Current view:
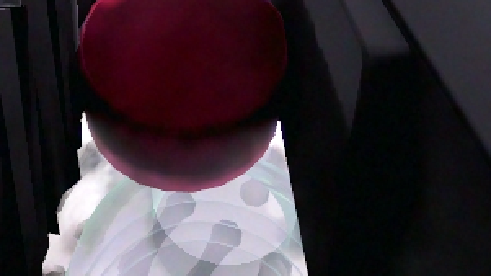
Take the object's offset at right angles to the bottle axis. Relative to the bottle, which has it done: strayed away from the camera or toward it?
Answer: away
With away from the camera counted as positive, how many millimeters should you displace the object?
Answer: -1 mm
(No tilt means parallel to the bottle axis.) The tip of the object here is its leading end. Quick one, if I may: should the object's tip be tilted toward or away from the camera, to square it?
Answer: Toward
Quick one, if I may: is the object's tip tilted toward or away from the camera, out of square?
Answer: Away
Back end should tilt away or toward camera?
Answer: away
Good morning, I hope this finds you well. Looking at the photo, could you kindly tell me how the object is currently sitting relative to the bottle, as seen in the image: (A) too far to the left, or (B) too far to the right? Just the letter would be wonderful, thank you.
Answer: A
